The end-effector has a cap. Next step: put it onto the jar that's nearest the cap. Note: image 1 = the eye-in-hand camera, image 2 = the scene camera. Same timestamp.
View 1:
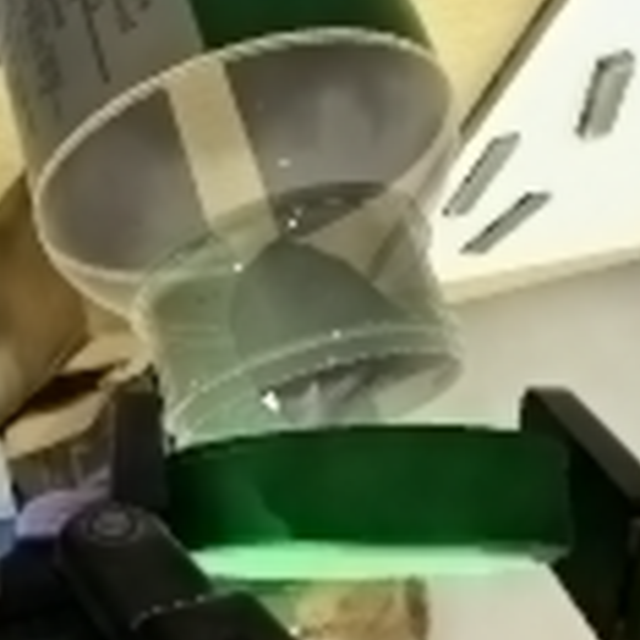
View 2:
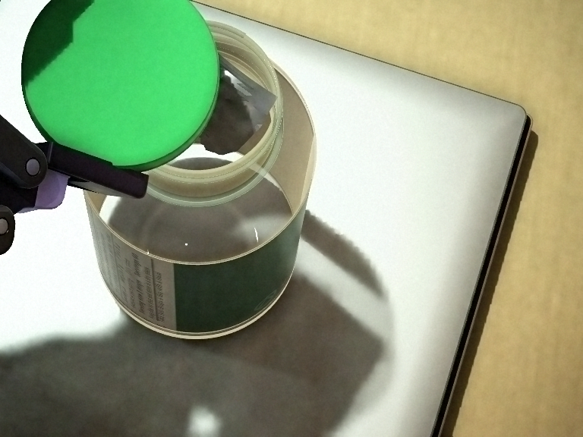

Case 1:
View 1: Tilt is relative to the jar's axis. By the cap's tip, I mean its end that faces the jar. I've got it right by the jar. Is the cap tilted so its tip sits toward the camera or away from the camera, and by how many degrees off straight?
Tip toward the camera, 2°

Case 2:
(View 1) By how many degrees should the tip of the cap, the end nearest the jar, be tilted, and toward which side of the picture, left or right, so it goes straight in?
14° to the left

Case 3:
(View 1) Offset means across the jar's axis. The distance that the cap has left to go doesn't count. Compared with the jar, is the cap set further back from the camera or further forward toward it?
Further forward

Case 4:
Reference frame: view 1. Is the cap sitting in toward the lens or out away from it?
in
